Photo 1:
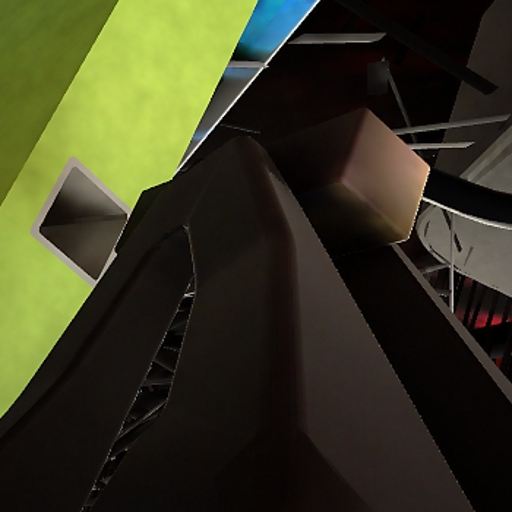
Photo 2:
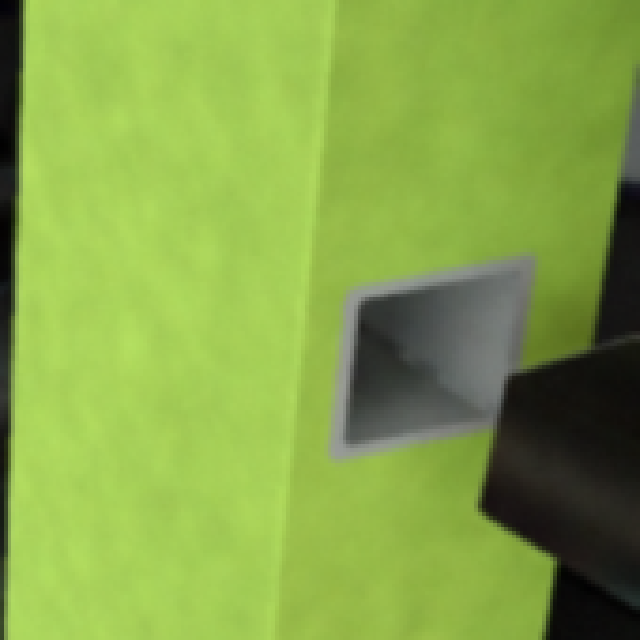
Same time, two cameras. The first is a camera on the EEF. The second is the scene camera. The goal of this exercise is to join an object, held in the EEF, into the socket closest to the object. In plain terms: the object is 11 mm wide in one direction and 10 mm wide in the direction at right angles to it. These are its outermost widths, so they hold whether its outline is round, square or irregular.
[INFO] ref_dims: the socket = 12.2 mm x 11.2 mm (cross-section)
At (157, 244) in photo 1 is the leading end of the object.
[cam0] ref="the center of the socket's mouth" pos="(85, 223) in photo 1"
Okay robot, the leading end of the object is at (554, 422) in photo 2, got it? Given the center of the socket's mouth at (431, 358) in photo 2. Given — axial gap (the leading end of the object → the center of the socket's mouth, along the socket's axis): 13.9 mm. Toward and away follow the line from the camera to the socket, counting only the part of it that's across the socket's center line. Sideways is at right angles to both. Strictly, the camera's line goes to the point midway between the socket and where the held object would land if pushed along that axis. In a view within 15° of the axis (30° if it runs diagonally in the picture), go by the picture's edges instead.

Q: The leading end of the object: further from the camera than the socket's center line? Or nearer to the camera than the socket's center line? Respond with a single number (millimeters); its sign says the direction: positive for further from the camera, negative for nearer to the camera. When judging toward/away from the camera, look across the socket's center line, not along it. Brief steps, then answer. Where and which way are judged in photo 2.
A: Photo 2: leading end at (554, 422), socket at (431, 358)
Photo 1: leading end at (157, 244), socket at (85, 223)
Let g be the gap along the axis, d the offset away from photo 2's camera, and s the offset downward in photo 2
s ≈ -0.6 mm
In photo 2 it looks 7.7 mm out along the axis: 0.72 g + 0.69 d = 7.7
In photo 1 it looks 3.5 mm across the axis (down is positive): -0.97 d - 0.24 s = 3.5
Solving: g = 14.0 mm, d = -3.5 mm
=> -3.5
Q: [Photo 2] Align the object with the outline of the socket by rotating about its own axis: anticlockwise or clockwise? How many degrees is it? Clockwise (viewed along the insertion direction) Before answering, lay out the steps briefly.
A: Across its leading end, its midline runs from (537, 492) to (571, 351)
Matched to the socket, that would run from (539, 491) to (569, 351)
So it's rolled about 1° clockwise
=> Anticlockwise, 1 degree
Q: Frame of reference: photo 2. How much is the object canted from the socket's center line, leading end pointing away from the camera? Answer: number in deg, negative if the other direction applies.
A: -10
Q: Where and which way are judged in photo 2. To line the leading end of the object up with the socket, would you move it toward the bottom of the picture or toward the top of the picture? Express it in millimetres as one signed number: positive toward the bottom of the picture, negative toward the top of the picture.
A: +0.6
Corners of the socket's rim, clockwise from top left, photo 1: (73, 164), (129, 215), (96, 282), (37, 231)
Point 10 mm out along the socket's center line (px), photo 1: (133, 218)
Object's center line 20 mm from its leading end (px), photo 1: (258, 212)
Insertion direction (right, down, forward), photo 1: [-0.69, 0.14, 0.71]
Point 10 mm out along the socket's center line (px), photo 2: (537, 423)
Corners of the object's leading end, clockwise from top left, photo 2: (502, 372), (638, 330), (603, 470), (470, 514)
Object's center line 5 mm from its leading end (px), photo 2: (626, 461)
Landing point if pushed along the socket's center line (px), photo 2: (403, 331)
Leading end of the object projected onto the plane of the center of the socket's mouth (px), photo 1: (88, 248)
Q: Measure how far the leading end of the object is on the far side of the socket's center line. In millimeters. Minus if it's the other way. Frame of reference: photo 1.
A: +0.3
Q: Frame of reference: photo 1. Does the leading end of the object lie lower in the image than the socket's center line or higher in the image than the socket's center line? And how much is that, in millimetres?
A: Lower, 3.5 mm
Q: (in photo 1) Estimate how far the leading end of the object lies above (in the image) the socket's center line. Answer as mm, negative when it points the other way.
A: -3.5
